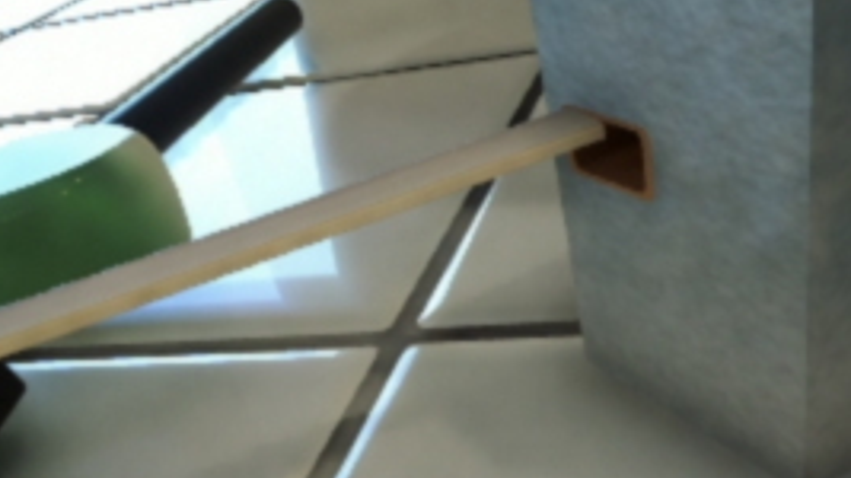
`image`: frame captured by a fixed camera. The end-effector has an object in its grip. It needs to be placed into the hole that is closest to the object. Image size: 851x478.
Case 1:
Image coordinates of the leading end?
(587, 121)
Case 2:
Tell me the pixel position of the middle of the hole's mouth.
(606, 151)
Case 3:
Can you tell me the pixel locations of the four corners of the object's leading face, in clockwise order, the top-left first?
(570, 104), (603, 123), (605, 139), (572, 120)
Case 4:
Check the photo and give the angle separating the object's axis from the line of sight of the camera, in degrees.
68 deg
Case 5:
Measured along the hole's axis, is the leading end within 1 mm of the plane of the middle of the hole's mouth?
yes
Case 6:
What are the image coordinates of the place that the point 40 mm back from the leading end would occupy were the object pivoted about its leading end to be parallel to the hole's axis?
(139, 315)
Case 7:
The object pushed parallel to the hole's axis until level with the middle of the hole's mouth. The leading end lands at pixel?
(592, 119)
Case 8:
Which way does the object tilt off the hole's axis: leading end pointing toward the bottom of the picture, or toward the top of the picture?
down
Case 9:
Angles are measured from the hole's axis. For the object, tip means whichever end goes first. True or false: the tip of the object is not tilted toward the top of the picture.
True
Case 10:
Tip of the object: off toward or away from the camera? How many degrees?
Toward, 9°
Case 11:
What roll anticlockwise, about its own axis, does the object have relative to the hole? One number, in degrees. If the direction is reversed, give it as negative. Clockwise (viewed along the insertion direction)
0
